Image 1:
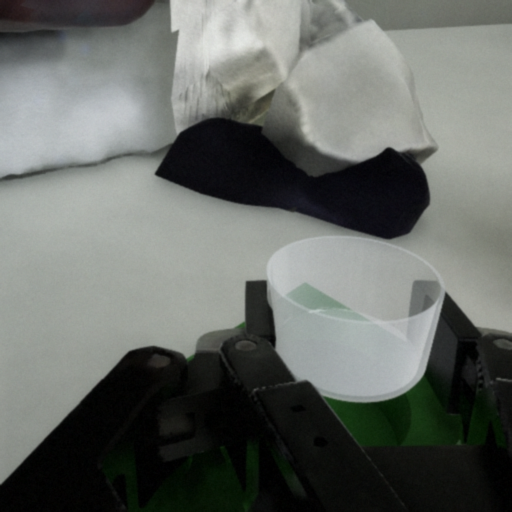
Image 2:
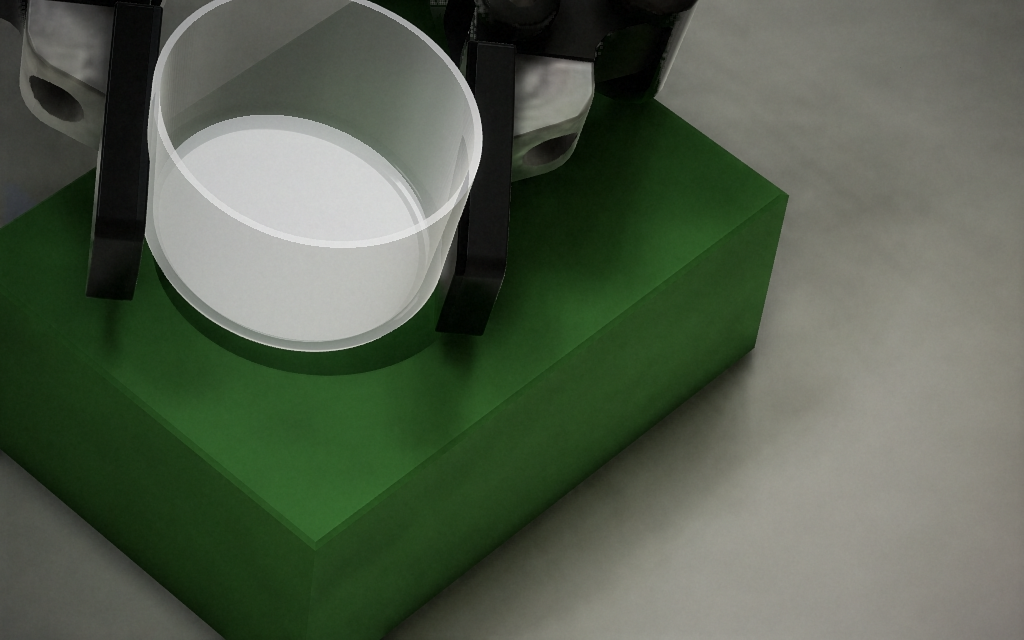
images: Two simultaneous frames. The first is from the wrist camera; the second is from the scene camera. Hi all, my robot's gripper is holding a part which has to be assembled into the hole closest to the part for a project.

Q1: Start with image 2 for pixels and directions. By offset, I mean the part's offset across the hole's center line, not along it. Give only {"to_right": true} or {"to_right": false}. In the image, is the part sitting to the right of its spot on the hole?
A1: {"to_right": false}
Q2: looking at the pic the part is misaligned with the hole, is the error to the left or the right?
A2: to the left
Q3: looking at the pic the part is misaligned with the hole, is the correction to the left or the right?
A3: to the right
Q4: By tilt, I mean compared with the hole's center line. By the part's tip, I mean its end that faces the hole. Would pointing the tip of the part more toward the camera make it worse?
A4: No
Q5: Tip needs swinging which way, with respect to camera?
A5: Toward the camera.
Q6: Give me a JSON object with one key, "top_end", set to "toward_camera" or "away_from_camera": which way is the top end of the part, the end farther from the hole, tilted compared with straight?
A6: {"top_end": "toward_camera"}
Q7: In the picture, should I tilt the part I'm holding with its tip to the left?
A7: No
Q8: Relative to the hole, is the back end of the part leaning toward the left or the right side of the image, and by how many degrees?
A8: Toward the right side, 5 degrees
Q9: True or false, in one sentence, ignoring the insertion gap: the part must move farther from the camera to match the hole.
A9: True, it must move farther from the camera.
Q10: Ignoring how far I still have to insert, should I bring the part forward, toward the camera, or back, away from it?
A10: I should bring it back.
